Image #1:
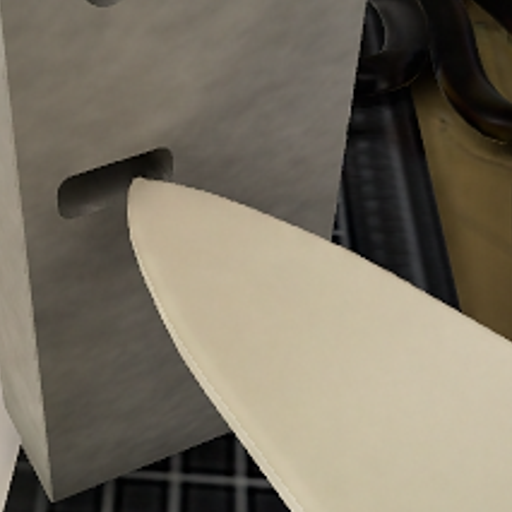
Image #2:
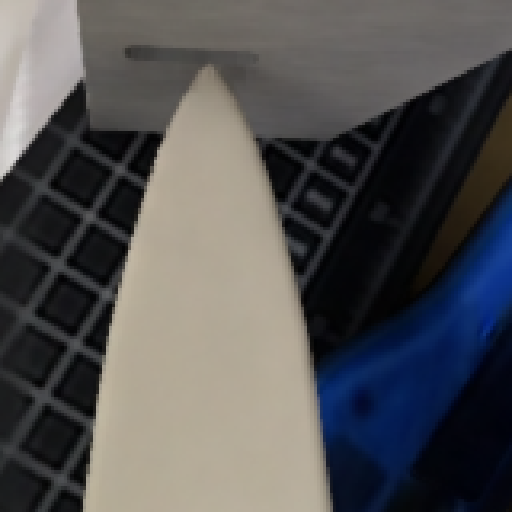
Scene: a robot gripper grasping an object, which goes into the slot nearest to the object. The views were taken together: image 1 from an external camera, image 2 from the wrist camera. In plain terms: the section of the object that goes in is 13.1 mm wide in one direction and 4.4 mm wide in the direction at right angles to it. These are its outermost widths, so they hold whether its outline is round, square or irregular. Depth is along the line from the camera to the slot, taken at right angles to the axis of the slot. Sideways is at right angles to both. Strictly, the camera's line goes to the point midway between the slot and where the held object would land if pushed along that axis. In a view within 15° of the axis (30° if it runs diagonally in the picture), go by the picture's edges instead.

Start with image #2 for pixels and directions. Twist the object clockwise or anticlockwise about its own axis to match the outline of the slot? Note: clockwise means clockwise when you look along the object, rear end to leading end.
clockwise

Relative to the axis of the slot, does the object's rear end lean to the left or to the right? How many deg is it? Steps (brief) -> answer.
Leading end at [209, 66]
30 mm back along its center line: [208, 333]
If it were straight, that would be at [202, 334]
The difference has a component of 4.1 px to the right
At about 9.55 px/mm, that's 4.1 / 9.55 = 0.4 mm
Its rear end leans asin(0.4 / 30) = 1° that way, so its leading end points to the left
=> 1° right

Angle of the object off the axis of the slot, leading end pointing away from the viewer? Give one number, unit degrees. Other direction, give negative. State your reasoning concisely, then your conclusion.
If it were straight, the object would be seen about 76° from end-on
It's seen about 63° from end-on
Its rear end leans 76 - 63 = 13° toward the viewer, so its leading end points away from the viewer
=> +13

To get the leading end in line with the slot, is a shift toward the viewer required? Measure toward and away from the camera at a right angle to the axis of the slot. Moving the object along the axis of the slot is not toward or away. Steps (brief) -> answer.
Image #2: leading end at [209, 66], slot at [192, 56]
Image #1: leading end at [135, 189], slot at [116, 183]
Let g be the gap along the axis, d the offset away from image #2's camera, and s the offset to the right in image #2
s ≈ 2.1 mm
In image #2 it looks 1.1 mm out along the axis: 0.97 g + 0.25 d = 1.1
In image #1 it looks 2.1 mm out along the axis: 0.71 g + 0.66 d + 0.25 s = 2.1
Solving: g = 0.7 mm, d = 1.6 mm
=> yes

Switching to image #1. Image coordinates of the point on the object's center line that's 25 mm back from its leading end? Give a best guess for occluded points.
[240, 281]

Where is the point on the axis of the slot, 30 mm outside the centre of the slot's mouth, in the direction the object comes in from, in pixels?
[245, 350]

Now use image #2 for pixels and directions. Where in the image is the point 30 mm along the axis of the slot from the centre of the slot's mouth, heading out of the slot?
[183, 328]

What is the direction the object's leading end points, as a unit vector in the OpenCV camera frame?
[-0.02, -0.92, 0.38]

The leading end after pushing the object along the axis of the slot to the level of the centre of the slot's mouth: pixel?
[210, 60]

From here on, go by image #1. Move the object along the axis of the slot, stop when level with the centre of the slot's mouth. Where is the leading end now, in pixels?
[132, 186]
